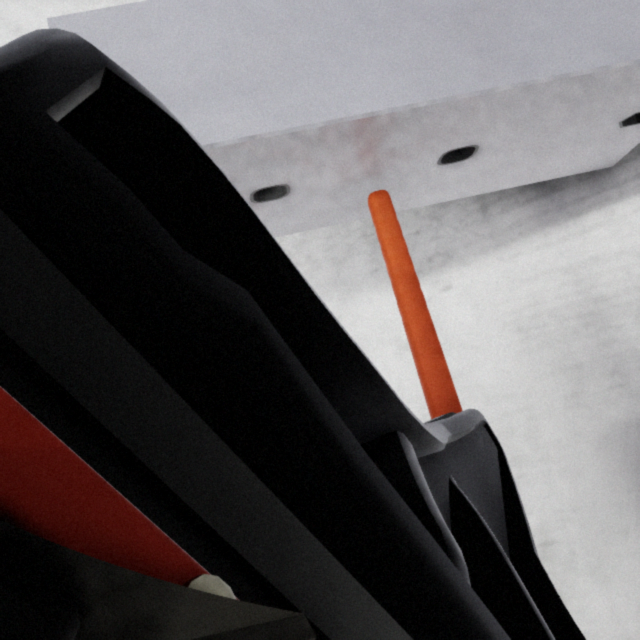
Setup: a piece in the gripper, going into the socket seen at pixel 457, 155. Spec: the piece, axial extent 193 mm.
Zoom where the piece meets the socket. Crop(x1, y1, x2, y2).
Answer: crop(190, 10, 530, 350)
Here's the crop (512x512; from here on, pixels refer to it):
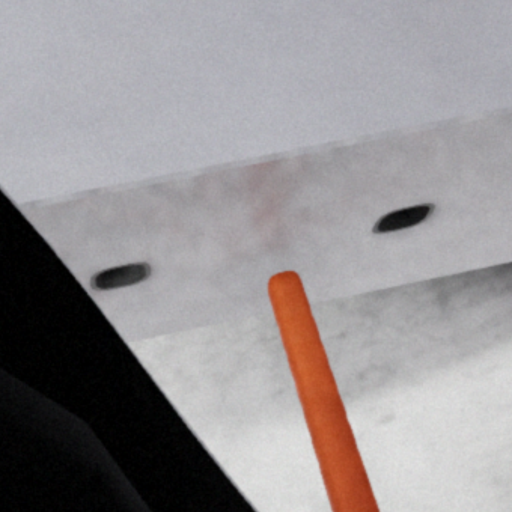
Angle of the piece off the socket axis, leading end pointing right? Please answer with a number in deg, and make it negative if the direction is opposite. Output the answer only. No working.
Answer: -3
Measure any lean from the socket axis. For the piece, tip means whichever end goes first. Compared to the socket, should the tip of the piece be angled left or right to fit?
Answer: Right.
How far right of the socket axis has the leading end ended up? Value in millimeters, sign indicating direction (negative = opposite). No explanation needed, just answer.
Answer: -18
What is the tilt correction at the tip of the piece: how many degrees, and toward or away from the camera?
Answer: 7° toward the camera
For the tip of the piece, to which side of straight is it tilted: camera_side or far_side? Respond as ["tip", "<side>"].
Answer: ["tip", "far_side"]
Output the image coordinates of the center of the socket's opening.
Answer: [403, 219]
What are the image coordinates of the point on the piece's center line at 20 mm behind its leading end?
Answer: [322, 405]
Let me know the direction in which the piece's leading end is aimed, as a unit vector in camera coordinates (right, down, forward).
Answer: [-0.25, -0.92, 0.29]
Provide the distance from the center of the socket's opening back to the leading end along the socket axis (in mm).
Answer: 4
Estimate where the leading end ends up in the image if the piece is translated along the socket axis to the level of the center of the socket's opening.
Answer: [273, 248]
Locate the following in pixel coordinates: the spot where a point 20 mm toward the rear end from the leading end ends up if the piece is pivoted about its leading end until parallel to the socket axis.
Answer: [316, 412]
